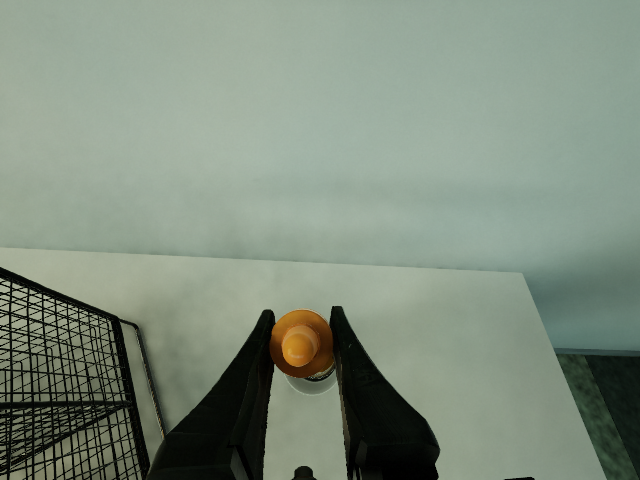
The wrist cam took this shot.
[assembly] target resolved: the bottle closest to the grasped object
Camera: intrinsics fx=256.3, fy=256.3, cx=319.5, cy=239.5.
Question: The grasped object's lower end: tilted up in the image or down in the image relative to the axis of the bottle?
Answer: Up
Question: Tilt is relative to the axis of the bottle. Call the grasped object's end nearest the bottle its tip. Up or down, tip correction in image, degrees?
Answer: Down 14°
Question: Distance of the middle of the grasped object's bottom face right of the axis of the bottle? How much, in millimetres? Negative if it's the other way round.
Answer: -10.0
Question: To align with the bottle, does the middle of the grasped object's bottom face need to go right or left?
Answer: Right
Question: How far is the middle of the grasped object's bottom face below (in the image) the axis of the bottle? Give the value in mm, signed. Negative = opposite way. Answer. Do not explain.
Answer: -1.7
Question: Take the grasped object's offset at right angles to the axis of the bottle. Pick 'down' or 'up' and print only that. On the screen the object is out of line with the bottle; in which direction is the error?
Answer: up
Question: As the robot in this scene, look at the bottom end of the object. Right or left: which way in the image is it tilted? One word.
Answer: right
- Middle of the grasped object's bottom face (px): (302, 338)
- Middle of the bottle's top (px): (317, 351)
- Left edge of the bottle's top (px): (298, 350)
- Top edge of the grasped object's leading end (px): (303, 308)
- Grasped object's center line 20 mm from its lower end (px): (301, 343)
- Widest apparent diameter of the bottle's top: 41 px
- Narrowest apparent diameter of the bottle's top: 37 px
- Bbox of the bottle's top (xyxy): [298, 331, 335, 372]
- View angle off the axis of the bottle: 7 deg
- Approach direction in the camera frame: [-0.07, 0.49, 0.87]
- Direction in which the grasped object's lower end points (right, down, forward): [-0.03, 0.27, 0.96]
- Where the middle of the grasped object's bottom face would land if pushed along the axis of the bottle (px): (302, 348)
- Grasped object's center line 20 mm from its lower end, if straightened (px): (303, 332)
